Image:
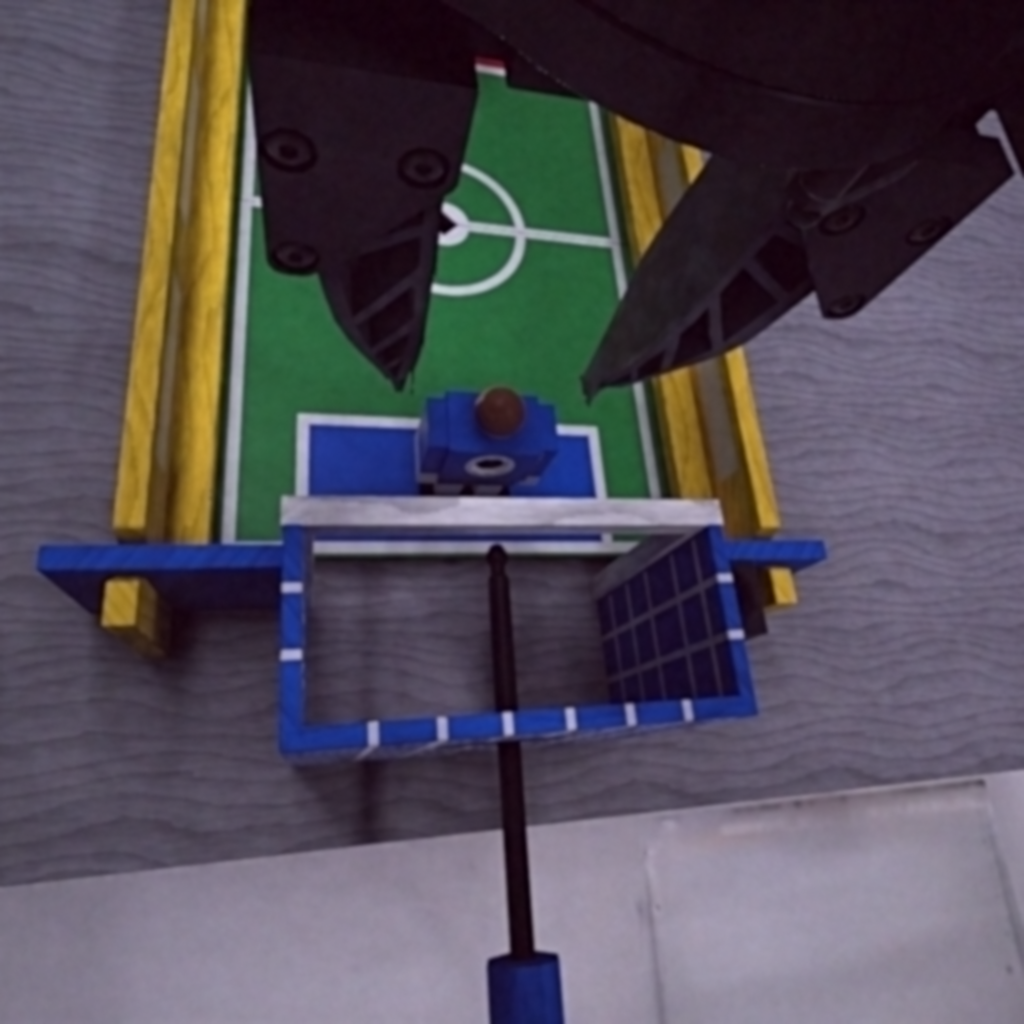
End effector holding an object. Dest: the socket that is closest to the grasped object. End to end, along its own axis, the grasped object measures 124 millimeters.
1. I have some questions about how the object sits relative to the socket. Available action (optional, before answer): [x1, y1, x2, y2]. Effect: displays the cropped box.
[350, 410, 640, 700]
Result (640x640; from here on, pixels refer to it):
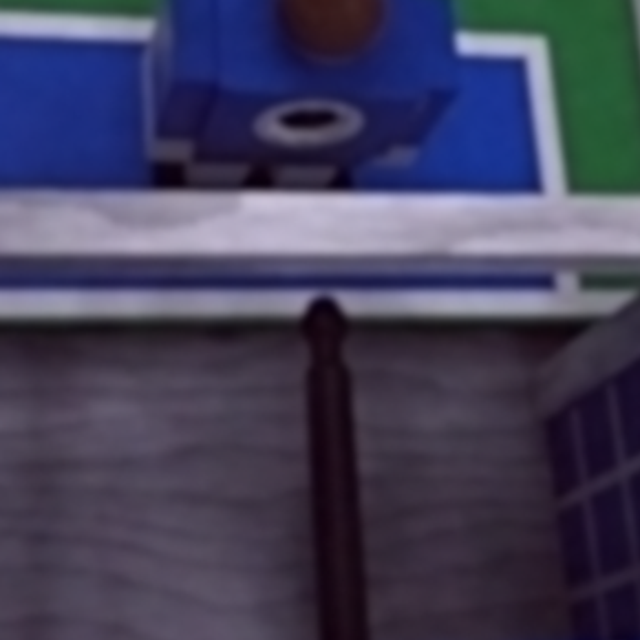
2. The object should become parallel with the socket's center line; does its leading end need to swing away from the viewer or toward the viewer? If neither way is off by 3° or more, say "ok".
ok
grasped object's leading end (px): [322, 297]
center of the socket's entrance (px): [308, 124]
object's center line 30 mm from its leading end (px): [341, 584]
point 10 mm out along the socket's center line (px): [315, 208]
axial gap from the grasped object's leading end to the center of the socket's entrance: 20.5 mm
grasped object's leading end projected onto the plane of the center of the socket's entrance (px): [308, 118]
